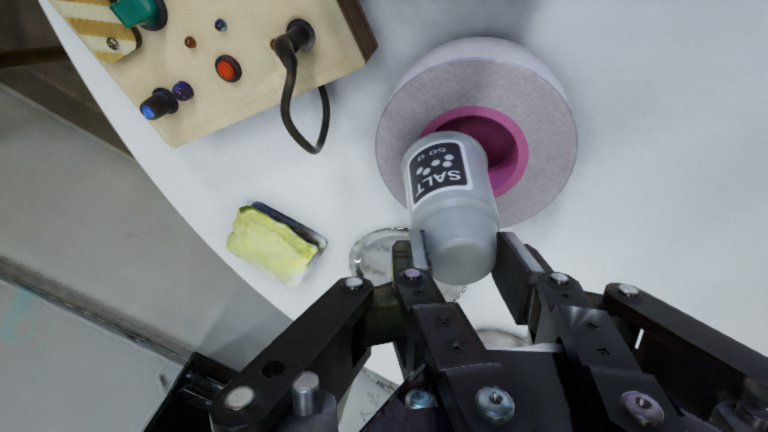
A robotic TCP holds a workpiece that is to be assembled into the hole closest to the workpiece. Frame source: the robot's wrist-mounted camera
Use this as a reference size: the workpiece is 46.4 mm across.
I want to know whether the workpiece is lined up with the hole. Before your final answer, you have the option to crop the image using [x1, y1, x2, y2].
[310, 70, 590, 350]
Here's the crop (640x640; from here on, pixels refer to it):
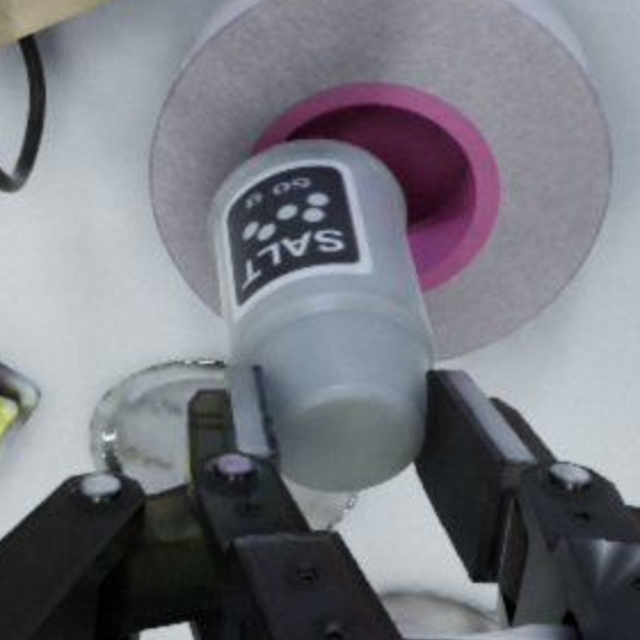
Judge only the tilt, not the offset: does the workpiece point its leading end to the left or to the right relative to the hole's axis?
Left
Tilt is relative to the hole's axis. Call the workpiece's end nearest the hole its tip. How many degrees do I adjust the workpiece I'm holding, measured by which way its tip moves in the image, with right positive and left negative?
11.5°
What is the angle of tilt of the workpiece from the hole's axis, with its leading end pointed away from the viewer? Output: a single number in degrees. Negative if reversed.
-1.6
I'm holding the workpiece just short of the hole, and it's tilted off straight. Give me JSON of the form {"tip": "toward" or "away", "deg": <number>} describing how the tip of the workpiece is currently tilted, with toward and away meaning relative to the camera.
{"tip": "toward", "deg": 1.6}
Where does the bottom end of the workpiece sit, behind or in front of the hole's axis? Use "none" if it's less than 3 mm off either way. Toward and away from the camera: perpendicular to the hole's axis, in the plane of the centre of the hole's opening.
Behind
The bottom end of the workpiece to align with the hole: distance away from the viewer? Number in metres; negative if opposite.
-0.004
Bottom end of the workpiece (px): (305, 222)
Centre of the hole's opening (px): (366, 201)
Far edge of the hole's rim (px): (352, 286)
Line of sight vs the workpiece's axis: 35.0 deg
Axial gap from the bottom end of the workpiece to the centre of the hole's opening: 0.005 m
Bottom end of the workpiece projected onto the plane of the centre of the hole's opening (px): (307, 210)
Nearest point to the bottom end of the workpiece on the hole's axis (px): (365, 213)
